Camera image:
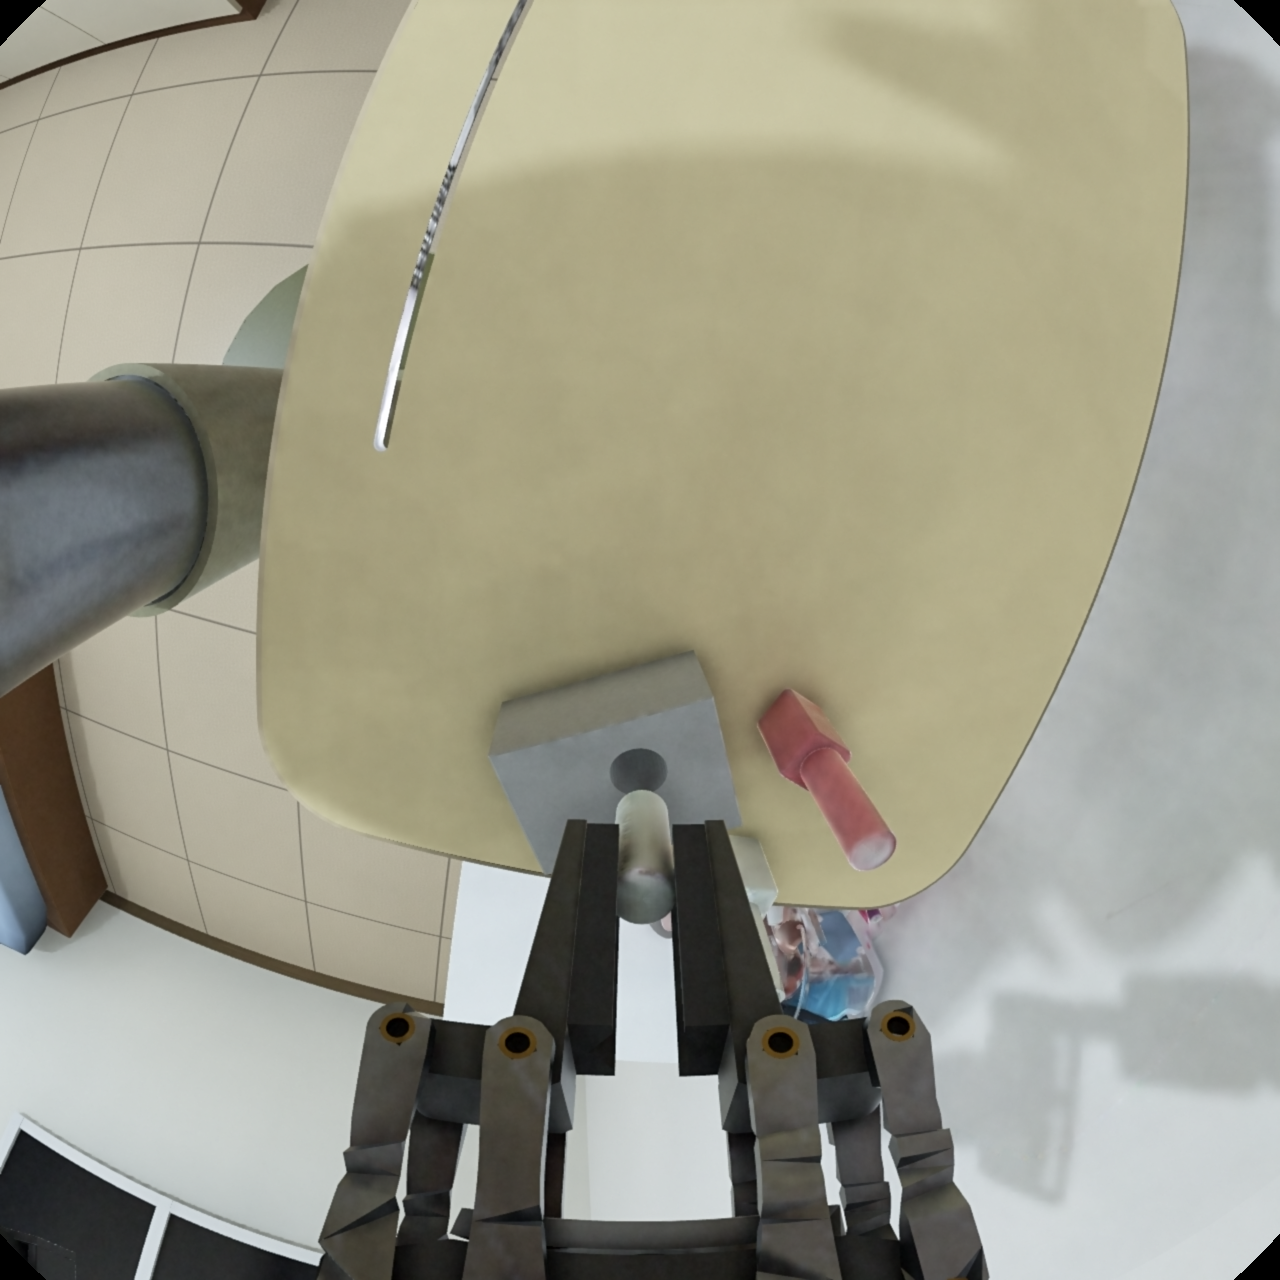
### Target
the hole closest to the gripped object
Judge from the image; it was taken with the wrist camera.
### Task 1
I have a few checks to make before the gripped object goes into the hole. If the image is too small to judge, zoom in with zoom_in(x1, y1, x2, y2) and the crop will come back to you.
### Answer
zoom_in(500, 720, 800, 1020)
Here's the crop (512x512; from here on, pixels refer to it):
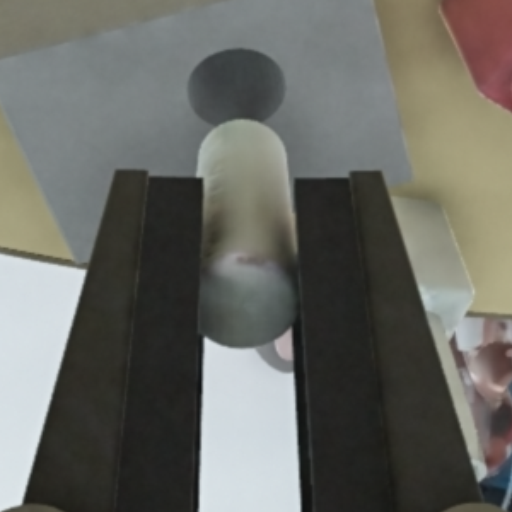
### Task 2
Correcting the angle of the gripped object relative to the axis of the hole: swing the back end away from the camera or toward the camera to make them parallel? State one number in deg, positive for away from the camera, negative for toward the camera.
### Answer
14
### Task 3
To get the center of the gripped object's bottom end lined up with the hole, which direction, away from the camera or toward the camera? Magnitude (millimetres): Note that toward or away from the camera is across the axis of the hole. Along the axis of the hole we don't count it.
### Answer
Toward, 1 mm
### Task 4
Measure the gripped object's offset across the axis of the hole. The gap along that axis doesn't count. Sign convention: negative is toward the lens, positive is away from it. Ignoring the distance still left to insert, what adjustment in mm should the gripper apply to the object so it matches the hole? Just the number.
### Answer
-1
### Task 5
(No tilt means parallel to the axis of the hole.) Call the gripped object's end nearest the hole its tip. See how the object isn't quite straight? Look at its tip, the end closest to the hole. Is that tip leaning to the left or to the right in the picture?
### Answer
Right
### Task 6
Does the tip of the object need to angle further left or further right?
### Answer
Further left
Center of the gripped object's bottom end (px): (242, 156)
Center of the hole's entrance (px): (236, 89)
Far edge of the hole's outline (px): (242, 129)
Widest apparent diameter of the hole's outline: 100 px
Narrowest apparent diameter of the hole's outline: 80 px
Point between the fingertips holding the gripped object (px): (248, 244)
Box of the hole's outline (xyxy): [187, 48, 285, 129]
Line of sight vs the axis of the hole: 34°
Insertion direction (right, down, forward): [-0.08, -0.37, 0.93]
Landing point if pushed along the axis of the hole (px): (233, 93)
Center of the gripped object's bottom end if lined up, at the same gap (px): (245, 153)
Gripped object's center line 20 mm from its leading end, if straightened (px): (253, 234)
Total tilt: 15°
